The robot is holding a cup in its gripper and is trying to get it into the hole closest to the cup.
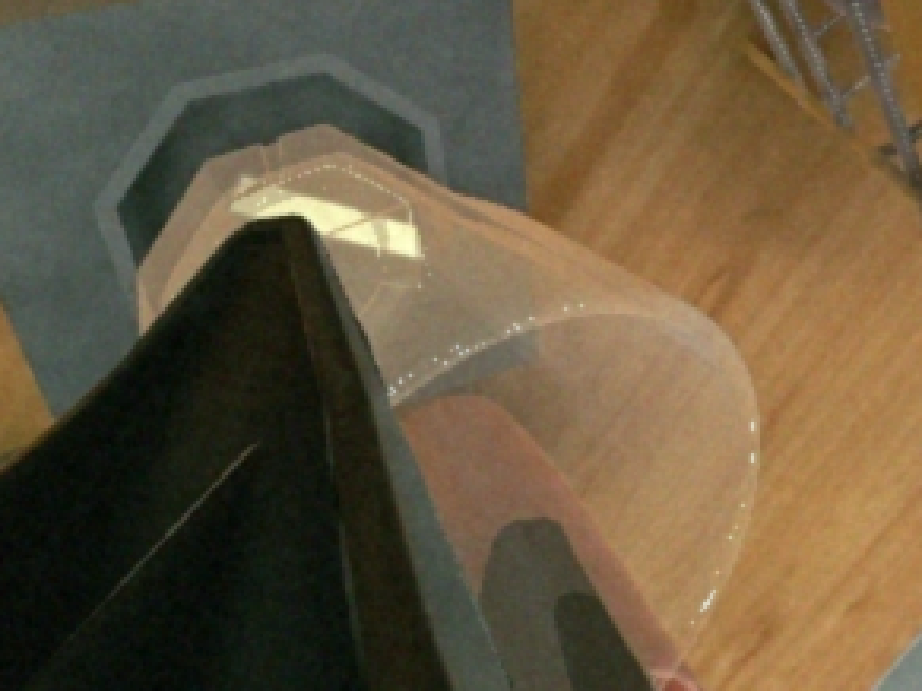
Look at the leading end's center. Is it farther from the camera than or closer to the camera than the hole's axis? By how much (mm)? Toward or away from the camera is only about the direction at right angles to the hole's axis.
farther, 5 mm

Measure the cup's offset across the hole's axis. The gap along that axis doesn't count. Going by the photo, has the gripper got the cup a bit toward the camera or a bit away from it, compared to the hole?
A bit away from the camera, 5 mm.

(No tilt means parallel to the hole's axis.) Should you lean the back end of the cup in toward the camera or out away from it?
away

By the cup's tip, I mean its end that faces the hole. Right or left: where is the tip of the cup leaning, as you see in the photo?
left

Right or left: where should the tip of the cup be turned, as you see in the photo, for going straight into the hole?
right

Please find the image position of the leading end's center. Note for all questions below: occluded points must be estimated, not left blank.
[296, 264]

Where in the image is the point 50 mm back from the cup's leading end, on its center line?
[387, 403]

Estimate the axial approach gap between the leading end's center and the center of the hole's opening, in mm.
11 mm

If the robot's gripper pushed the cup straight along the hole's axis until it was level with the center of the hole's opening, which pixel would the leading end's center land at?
[289, 238]

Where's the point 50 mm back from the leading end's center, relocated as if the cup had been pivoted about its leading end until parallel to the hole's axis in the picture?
[337, 441]

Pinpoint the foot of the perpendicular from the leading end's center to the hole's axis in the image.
[294, 245]
